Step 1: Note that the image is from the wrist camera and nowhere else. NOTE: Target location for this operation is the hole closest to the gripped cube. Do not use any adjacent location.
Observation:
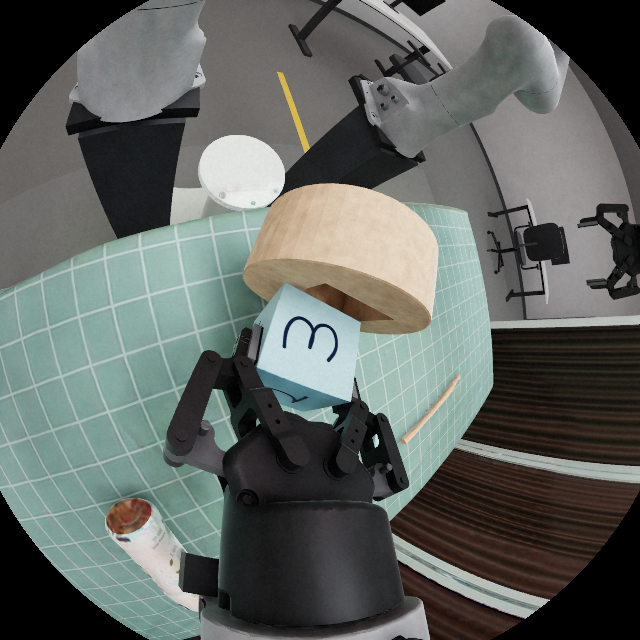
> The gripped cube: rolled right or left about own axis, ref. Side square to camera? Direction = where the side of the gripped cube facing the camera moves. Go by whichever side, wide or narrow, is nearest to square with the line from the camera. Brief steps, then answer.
Across its leading end, its midline runs from [267, 303] to [336, 337]
Square to the camera, that would run from [264, 311] to [342, 331]
So it's rolled about 21° right
Answer: Right
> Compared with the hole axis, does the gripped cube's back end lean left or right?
Right
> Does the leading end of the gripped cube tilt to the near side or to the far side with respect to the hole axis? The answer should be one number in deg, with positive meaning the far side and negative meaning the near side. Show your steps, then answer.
If it were straight, the gripped cube would be seen about 79° from end-on
It's seen about 58° from end-on
Its back end leans 79 - 58 = 21° to the near side, so its leading end points to the far side
Answer: +21
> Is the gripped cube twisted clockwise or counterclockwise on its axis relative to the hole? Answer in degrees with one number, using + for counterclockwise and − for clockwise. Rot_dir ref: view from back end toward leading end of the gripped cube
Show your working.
Across its leading end, its midline runs from [267, 303] to [336, 337]
Matched to the hole, that would run from [269, 301] to [333, 338]
So it's rolled about 8° counterclockwise
Answer: +8
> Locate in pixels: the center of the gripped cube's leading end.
[303, 321]
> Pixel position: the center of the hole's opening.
[334, 307]
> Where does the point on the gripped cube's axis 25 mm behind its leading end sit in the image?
[297, 346]
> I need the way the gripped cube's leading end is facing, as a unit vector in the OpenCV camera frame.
[0.18, -0.82, 0.55]
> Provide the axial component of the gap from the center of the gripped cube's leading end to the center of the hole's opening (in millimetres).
15.4
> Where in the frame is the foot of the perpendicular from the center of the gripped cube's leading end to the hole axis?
[329, 325]
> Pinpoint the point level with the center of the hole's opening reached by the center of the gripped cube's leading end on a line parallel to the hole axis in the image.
[308, 304]
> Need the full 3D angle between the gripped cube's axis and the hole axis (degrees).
21
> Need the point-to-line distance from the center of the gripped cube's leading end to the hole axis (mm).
25.3
